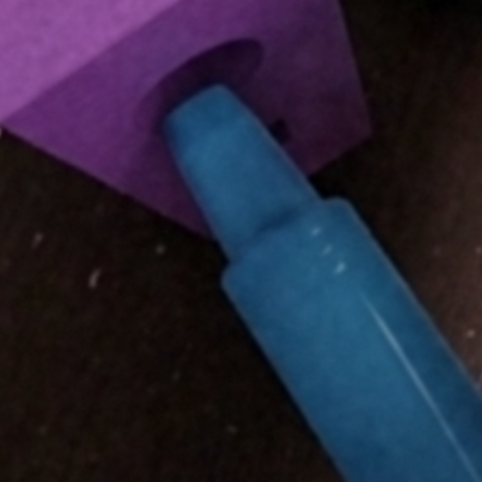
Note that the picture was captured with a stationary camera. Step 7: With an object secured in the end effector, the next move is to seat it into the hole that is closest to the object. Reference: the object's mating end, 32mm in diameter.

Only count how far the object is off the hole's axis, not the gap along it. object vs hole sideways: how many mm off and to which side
3.1 mm, left
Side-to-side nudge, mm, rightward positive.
3.1 mm
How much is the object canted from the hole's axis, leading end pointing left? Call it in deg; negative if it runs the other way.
0
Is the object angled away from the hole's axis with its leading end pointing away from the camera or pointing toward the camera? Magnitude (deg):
Away, 1°
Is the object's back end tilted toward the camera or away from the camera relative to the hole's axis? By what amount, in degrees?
Toward, 1°
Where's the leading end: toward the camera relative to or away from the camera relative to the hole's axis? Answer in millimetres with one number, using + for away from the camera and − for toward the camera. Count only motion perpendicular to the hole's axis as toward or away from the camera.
5.6
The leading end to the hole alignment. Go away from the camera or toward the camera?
Toward
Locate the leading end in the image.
(194, 107)
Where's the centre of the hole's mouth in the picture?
(199, 88)
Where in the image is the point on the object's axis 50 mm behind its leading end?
(321, 297)
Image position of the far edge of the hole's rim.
(213, 109)
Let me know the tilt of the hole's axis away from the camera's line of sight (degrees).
70°
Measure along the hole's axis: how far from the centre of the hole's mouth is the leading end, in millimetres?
1.0 mm
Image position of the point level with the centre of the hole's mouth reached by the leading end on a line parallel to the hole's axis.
(192, 103)
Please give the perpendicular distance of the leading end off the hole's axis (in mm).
6.4 mm
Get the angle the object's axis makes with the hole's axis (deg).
1°
